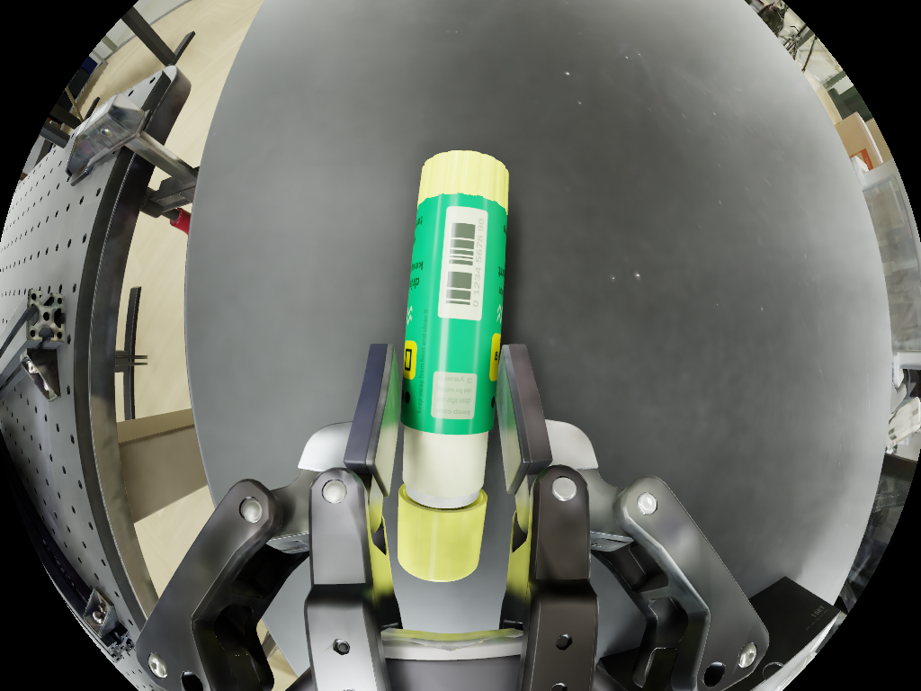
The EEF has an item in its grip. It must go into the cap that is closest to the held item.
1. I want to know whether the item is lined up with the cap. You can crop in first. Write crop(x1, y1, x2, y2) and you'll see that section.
crop(280, 160, 700, 580)
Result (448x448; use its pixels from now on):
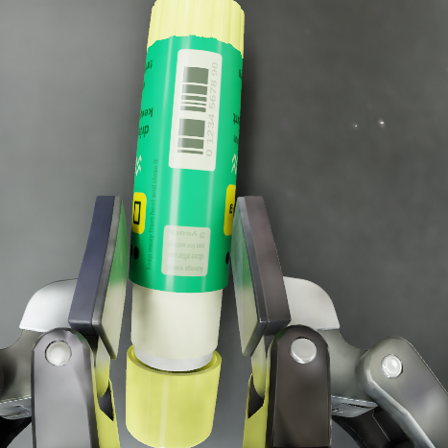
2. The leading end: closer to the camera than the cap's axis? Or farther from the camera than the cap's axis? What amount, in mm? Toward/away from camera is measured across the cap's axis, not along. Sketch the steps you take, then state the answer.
Leading end at (173, 353), cap at (174, 354)
Gap along the axis ≈ 1.3 mm
Pushed straight in, it lands at (173, 357)
Its miss has a component of 3.1 px closer to the camera
Scale that way ≈ 1.23 px/mm
Offset = 3.1 / 1.23 = 2.5 mm
Answer: 2.5 mm closer
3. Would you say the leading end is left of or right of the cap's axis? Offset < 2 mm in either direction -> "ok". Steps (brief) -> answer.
Leading end at (173, 353), cap at (174, 354)
Gap along the axis ≈ 1.3 mm
Pushed straight in, it lands at (173, 357)
Its miss has a component of 0.9 px left
Scale that way ≈ 3.11 px/mm
Offset = 0.9 / 3.11 = 0.3 mm
Answer: ok
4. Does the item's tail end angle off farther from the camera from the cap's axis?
no
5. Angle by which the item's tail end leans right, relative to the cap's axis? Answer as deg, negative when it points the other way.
-1
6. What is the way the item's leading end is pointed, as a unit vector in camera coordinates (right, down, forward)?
[-0.07, 1.00, 0.00]
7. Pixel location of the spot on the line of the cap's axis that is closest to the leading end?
(174, 351)
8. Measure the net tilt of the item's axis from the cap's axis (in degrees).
2
